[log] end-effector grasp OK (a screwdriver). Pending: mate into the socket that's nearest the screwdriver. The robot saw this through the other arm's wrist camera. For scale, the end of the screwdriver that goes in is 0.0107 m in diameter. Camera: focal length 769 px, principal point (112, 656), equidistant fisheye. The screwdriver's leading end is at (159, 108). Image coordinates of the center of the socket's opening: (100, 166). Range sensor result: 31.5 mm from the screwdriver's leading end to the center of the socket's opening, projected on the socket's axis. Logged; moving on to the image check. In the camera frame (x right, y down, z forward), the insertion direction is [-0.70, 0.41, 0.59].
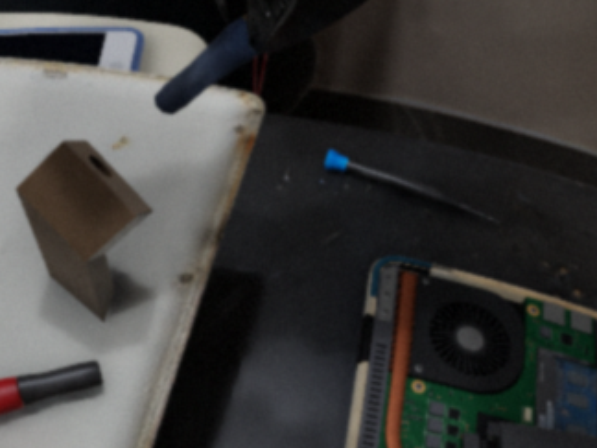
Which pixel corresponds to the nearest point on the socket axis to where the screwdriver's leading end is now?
(163, 110)
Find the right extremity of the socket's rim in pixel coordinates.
(112, 177)
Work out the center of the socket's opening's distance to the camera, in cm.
29.8 cm
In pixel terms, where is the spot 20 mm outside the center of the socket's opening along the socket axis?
(139, 130)
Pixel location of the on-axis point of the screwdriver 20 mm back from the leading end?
(202, 73)
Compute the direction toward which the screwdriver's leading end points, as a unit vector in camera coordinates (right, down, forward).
[-0.70, 0.42, 0.58]
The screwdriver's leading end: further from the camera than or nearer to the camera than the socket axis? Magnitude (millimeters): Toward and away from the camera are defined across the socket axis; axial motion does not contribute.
Unclear from this view: probably between 9 mm nearer and 3 mm further. I'd look again from closer, or from another side.
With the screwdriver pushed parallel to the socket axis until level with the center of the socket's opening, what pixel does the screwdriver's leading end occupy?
(96, 165)
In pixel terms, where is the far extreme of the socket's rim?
(103, 163)
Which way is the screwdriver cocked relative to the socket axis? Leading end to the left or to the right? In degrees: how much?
0 degrees
